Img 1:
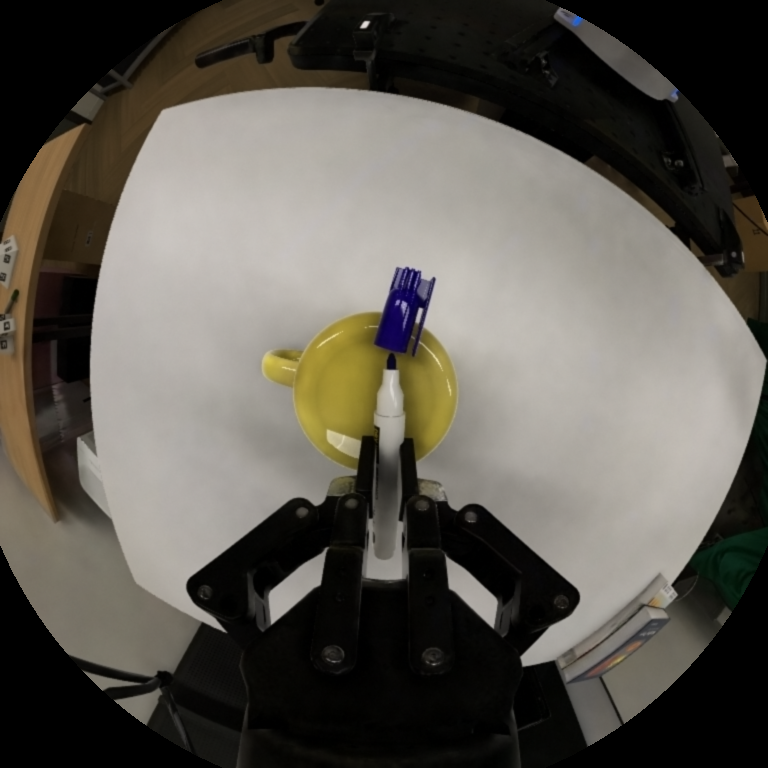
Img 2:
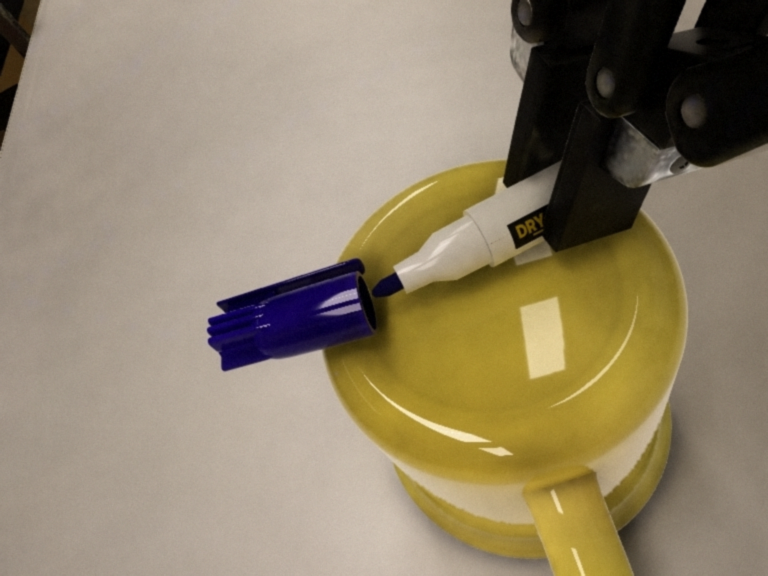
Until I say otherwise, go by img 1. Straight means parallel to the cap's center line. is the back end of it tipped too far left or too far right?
right

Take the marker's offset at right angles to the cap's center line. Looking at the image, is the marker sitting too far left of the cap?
No

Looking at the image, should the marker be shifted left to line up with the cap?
Yes

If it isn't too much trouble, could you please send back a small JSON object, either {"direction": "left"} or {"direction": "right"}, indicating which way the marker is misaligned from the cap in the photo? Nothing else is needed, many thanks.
{"direction": "right"}
